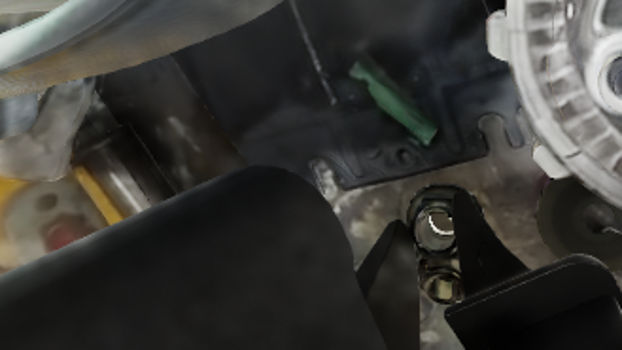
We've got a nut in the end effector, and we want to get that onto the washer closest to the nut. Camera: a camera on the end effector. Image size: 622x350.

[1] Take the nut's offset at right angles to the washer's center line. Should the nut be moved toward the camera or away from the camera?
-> away from the camera
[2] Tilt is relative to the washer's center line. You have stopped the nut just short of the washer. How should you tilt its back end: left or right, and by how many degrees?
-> Right, 6°
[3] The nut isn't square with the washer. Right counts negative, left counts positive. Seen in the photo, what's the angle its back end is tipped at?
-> 6°
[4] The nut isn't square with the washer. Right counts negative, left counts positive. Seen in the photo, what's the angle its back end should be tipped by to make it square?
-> -6°
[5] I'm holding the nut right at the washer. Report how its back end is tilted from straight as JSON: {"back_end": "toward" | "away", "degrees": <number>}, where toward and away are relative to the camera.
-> {"back_end": "toward", "degrees": 15}
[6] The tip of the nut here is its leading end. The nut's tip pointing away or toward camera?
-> away
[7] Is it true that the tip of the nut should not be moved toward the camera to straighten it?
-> No
